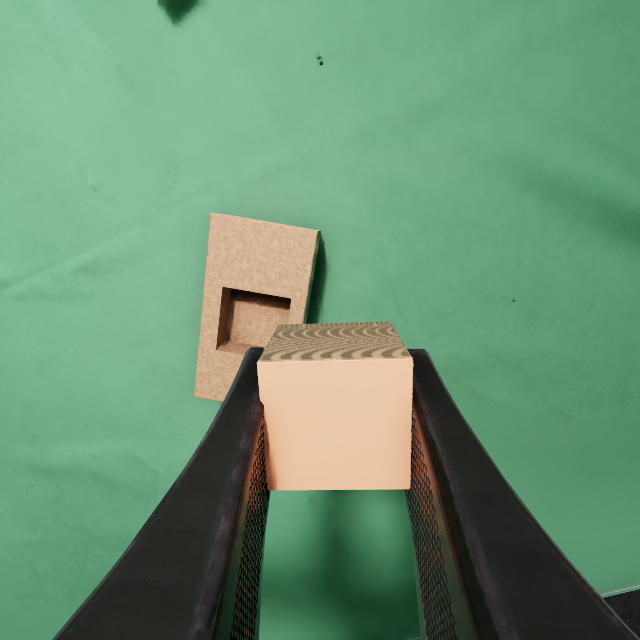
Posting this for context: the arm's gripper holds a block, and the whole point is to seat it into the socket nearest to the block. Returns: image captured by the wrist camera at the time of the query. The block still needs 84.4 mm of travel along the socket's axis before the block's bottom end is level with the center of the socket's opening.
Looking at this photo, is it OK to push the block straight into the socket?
Not yet. Twist the block 12° clockwise, as seen from its rear end. Move the block 43 mm to the left and 8 mm toward the bottom of the picture. Then push it straight in.

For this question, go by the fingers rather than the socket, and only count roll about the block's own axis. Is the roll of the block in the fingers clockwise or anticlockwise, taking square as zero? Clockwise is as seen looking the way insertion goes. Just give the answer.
anticlockwise

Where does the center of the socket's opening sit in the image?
(252, 324)

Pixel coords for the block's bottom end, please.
(335, 373)

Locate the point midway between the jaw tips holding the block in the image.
(335, 372)

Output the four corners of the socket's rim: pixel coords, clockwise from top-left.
(222, 286), (291, 298), (281, 361), (215, 350)

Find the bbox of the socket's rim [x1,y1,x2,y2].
[215, 286, 291, 361]

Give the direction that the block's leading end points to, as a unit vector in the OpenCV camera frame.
[0.04, -0.24, 0.97]

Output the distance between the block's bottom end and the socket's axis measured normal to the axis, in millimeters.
43
